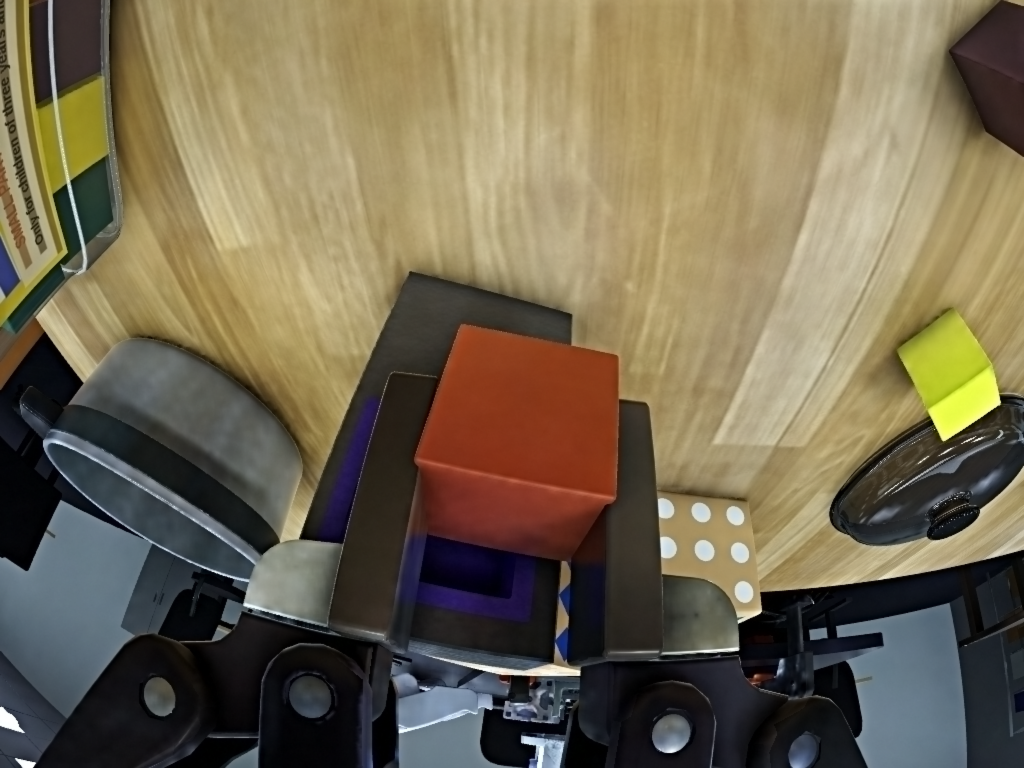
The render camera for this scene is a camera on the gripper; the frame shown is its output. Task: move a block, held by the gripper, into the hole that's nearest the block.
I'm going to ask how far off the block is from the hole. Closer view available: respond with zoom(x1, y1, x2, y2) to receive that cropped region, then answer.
zoom(230, 218, 780, 768)
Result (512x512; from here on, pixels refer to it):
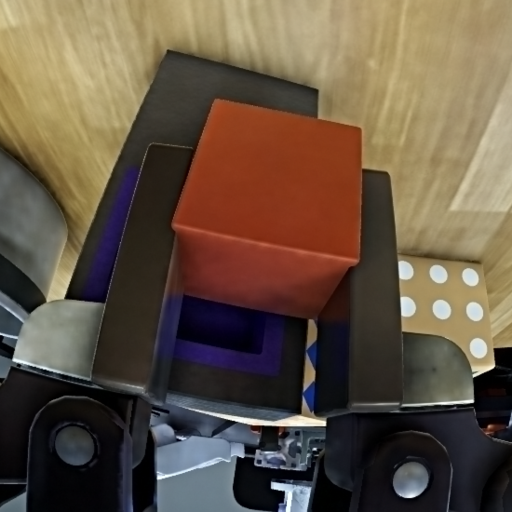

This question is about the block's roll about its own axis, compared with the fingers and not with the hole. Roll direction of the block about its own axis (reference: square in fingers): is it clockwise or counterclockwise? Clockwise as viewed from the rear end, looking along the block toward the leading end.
Clockwise

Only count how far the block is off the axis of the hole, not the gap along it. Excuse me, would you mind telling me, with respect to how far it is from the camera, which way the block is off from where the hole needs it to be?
Too far from the camera

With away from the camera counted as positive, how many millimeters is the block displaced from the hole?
7.5 mm

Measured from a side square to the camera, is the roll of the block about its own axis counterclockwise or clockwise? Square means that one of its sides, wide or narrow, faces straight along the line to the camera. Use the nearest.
Counterclockwise

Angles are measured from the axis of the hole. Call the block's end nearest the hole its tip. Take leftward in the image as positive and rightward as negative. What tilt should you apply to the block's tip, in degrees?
7°

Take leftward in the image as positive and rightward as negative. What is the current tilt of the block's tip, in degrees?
-7°

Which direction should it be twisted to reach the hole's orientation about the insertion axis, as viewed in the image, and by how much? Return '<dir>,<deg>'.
counterclockwise,3

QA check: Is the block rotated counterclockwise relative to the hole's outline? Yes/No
No

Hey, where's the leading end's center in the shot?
(260, 249)

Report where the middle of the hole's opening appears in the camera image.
(194, 264)

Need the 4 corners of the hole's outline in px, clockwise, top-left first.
(139, 183), (277, 217), (261, 355), (96, 317)

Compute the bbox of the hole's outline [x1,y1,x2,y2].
[96, 183, 277, 355]

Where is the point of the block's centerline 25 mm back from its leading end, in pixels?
(279, 170)

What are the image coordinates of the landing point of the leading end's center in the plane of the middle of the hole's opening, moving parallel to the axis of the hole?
(257, 254)

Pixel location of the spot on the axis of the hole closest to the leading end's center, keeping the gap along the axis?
(195, 259)
